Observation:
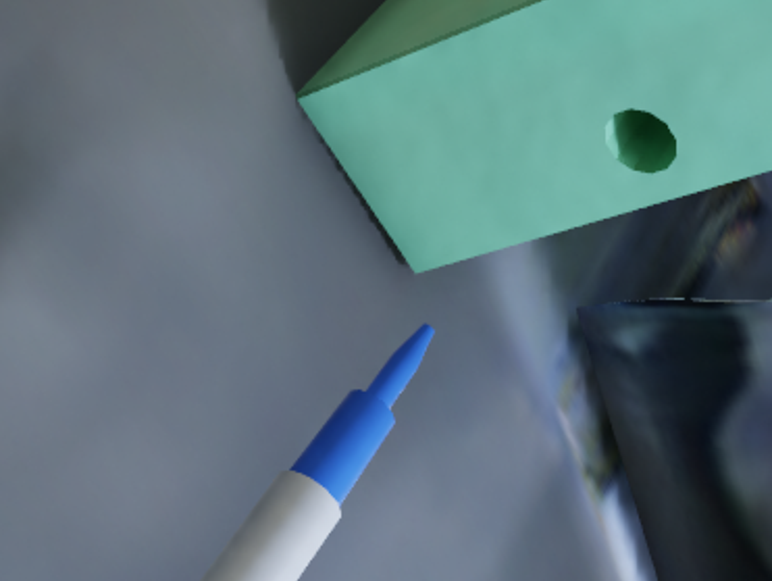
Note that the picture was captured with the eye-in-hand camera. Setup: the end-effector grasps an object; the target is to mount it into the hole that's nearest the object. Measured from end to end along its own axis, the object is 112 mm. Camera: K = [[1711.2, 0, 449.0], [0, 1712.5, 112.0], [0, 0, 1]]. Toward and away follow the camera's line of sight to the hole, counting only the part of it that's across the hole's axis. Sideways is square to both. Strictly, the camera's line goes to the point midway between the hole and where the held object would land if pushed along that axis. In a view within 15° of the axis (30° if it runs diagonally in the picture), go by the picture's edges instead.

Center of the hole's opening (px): (640, 141)
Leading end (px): (427, 329)
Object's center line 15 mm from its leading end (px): (329, 467)
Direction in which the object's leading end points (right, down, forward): [0.49, -0.62, 0.62]
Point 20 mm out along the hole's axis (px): (559, 267)
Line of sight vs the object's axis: 58 degrees
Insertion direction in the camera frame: [0.43, -0.53, 0.73]
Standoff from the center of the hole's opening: 3.36 cm
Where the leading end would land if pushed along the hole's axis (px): (583, 109)
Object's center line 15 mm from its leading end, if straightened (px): (339, 454)

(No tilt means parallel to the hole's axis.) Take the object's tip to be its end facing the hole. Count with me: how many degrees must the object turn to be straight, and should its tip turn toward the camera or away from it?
9 degrees, away from the camera.

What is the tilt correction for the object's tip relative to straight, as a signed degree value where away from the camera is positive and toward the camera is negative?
+9°
